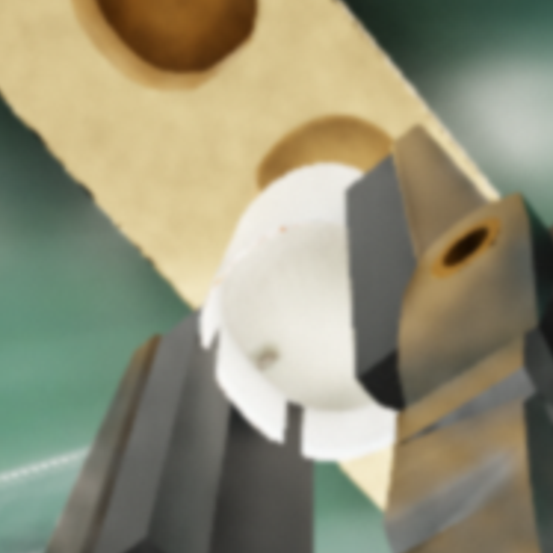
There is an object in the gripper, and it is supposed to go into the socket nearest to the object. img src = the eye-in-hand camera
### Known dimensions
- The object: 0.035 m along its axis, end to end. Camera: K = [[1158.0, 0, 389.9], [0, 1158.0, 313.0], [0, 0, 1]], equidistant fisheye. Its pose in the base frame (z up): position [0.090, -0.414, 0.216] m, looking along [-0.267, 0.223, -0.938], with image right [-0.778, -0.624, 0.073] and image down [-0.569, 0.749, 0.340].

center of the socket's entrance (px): (343, 206)
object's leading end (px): (335, 263)
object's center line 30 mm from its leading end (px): (331, 331)
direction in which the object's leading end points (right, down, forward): [-0.03, -0.32, 0.95]
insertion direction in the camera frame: [-0.07, -0.34, 0.94]
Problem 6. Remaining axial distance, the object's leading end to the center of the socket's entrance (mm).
Hard to tell when looking along the axis: probably 15 to 36 mm. A side view would help.
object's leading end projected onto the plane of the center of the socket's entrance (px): (330, 209)
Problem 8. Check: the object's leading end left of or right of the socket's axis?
left
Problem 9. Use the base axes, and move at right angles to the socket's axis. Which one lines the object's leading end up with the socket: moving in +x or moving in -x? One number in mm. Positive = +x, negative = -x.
-1.4
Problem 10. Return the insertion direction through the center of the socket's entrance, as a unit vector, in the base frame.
[0.00, 0.00, -1.00]
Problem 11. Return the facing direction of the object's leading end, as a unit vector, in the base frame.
[-0.05, -0.01, -1.00]
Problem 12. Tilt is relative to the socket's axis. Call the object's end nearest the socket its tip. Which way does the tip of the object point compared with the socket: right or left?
Right
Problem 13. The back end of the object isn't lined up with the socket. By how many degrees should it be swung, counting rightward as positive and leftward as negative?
+3°
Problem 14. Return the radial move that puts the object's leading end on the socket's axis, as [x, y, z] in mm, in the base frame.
[-1.4, -1.8, 0.0]
